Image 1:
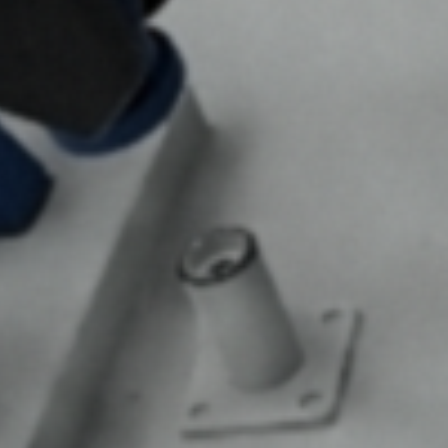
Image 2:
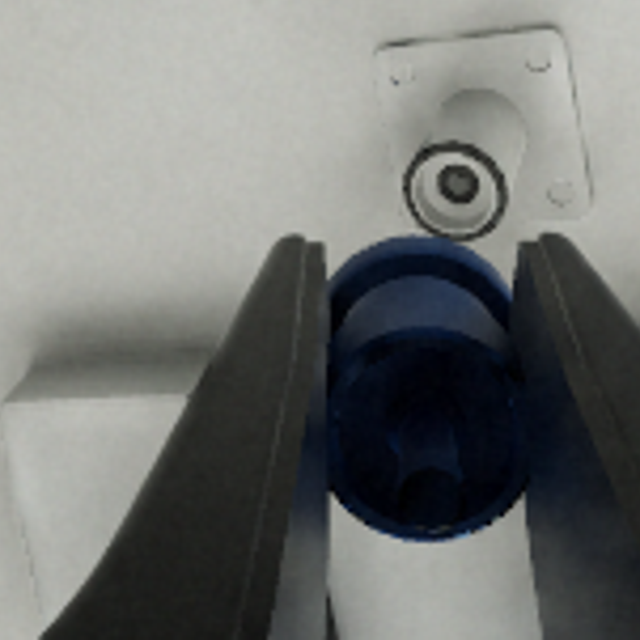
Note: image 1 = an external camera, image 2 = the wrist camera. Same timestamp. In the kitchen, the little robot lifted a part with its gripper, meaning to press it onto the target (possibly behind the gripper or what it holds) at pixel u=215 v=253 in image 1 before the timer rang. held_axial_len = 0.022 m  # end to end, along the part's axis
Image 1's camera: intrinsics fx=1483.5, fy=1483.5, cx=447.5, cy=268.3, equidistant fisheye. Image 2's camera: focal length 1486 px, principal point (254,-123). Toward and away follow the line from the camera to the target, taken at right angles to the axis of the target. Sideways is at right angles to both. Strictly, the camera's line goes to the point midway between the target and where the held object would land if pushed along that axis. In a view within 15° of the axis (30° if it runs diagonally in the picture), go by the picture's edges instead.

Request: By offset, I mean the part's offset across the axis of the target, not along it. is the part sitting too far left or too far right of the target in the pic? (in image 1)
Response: too far left
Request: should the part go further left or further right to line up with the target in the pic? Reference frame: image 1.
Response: further right
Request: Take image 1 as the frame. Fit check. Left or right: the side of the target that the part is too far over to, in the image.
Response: Left
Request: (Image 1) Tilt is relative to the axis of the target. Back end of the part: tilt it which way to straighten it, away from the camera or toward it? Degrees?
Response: Away from the camera, 11°
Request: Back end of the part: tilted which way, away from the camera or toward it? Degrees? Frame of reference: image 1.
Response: Toward the camera, 11°
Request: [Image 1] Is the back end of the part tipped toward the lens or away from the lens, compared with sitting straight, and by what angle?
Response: Toward the lens, 11°
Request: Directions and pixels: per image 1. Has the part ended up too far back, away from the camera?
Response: Yes
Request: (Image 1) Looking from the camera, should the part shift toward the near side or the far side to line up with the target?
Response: Near side
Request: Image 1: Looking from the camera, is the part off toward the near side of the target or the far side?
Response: Far side
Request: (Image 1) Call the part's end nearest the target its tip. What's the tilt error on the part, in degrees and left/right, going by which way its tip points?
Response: 6° right
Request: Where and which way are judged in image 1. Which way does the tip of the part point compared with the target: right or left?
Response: Right
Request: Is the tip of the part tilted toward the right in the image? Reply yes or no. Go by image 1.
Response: yes
